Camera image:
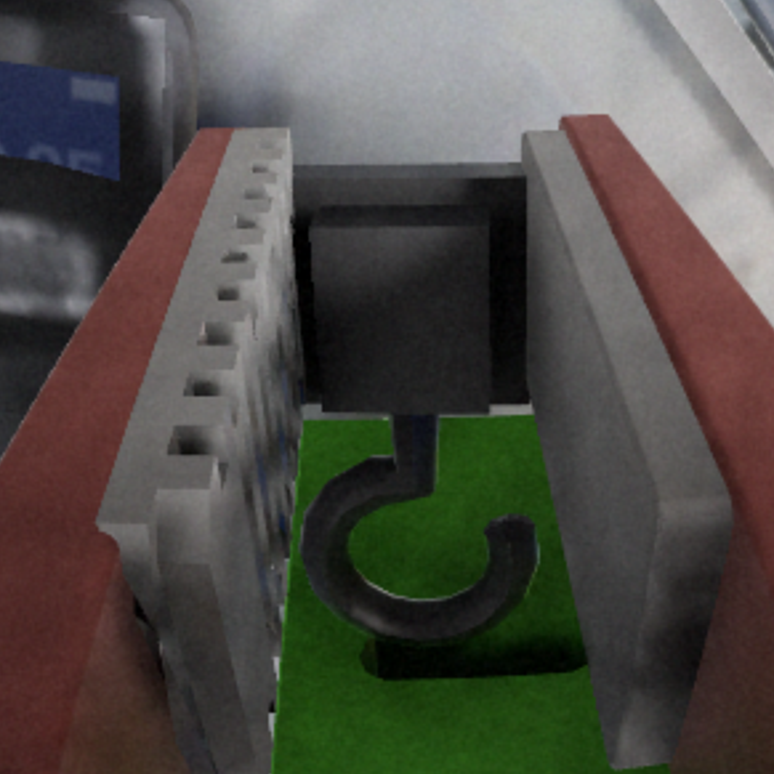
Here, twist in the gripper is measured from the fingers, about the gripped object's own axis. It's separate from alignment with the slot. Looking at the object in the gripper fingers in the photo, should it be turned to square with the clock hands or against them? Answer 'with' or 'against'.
against
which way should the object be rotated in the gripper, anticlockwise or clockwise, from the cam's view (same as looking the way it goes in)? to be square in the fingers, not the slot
anticlockwise
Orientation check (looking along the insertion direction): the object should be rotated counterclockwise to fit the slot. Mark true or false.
True
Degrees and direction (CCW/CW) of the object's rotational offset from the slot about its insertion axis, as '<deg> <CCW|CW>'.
4.7 CW
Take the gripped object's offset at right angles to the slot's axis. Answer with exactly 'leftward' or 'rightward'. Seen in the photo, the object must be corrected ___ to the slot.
rightward
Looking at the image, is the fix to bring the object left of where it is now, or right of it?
The fix is to bring it right.
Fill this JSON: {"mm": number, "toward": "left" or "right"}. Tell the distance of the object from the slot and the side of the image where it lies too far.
{"mm": 5.0, "toward": "left"}
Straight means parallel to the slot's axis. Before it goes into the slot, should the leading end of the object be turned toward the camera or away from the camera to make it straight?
away
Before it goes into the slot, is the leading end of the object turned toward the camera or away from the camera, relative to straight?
toward
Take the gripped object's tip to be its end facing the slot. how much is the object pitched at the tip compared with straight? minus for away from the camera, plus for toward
+16.6°
